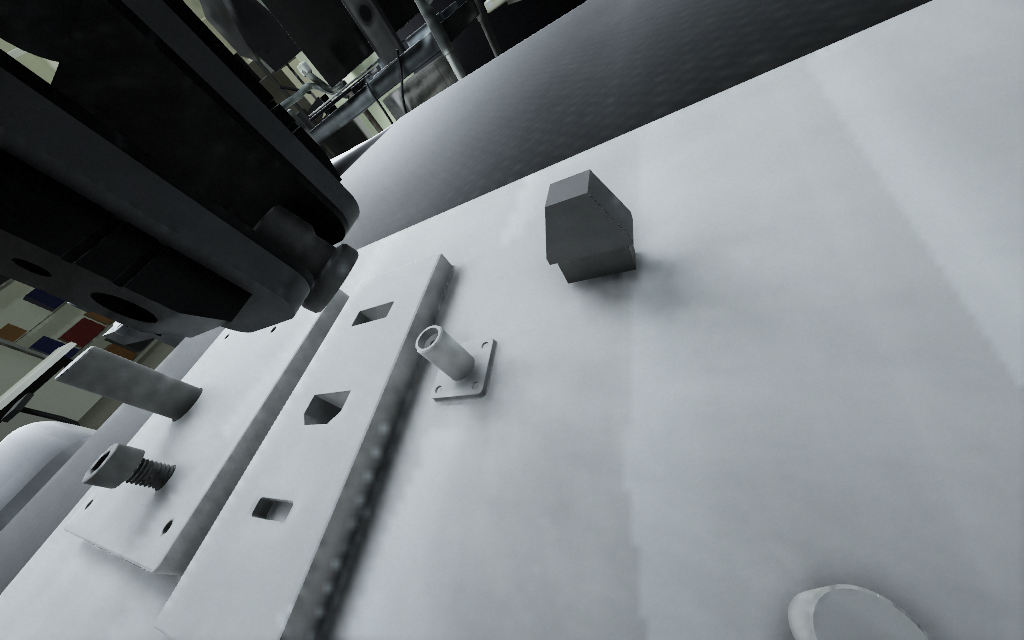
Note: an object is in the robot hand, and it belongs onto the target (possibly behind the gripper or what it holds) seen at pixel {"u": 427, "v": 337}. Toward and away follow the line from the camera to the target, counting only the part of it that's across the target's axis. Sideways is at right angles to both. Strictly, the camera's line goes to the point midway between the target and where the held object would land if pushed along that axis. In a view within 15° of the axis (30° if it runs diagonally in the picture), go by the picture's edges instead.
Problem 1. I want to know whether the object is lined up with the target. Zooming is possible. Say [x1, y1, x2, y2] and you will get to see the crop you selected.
[240, 170, 450, 380]
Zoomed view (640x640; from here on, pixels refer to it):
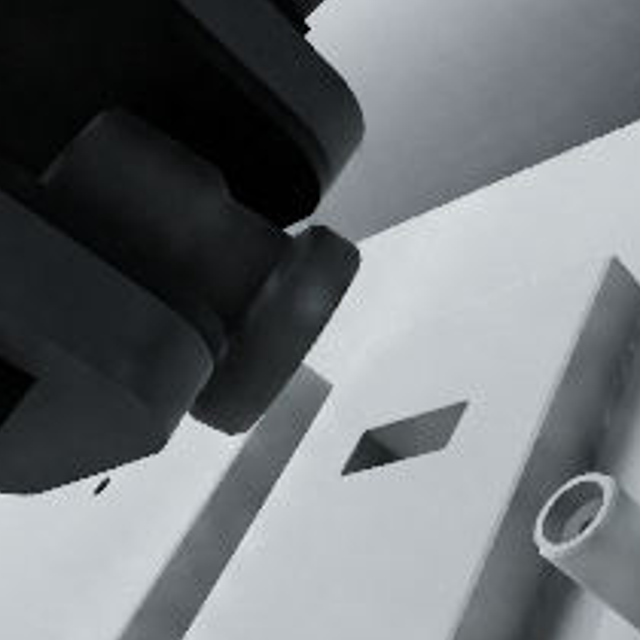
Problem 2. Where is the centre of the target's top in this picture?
(572, 511)
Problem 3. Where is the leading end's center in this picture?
(301, 343)
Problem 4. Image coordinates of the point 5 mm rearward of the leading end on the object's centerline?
(223, 299)
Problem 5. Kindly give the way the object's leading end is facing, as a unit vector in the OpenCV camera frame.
[0.69, 0.49, 0.53]
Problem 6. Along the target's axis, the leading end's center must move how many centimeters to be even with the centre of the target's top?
2.37 cm
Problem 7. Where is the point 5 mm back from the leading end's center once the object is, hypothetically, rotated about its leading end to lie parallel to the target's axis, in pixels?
(235, 289)
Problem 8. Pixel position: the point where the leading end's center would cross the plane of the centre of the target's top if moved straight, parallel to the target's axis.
(541, 536)
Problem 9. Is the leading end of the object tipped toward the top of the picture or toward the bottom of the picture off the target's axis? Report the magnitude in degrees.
11° up
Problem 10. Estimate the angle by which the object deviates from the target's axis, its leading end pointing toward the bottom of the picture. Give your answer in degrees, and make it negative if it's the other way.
-11
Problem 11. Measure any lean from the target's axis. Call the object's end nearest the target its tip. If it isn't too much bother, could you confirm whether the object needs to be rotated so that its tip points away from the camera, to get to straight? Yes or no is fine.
Yes
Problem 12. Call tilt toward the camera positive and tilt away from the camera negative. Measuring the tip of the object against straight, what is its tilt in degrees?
+12°
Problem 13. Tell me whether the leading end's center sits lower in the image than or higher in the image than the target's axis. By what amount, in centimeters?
0.31 cm lower
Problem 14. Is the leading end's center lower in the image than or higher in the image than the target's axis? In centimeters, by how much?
0.31 cm lower
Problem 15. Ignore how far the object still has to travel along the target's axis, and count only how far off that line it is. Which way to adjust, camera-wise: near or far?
Near.
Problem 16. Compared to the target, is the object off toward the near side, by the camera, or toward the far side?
Toward the far side, 1.0 mm.
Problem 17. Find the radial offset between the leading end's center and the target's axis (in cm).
0.33
